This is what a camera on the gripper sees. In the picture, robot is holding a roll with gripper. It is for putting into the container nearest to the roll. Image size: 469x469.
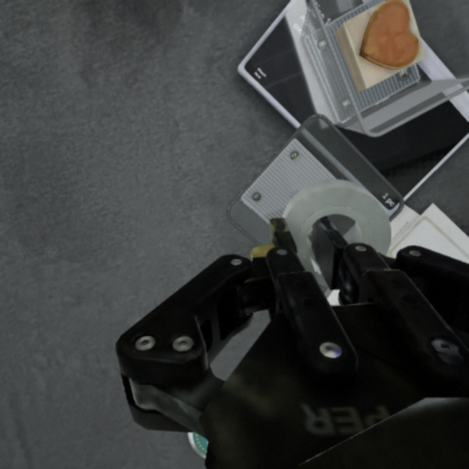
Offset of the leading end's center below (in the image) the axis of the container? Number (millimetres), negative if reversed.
-1.0
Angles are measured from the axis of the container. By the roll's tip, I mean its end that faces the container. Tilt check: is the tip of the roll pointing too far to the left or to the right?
right
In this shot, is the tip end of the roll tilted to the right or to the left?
It's tilted to the right.
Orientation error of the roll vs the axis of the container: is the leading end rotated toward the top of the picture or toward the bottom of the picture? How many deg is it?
6° up
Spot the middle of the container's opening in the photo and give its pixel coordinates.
(316, 208)
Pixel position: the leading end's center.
(330, 227)
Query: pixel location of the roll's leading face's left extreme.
(281, 224)
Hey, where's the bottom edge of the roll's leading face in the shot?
(326, 270)
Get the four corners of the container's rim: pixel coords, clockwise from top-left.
(317, 111), (406, 203), (314, 292), (224, 213)
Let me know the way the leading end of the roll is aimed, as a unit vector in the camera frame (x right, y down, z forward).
[0.15, -0.36, 0.92]
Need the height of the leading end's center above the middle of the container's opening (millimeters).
60.6
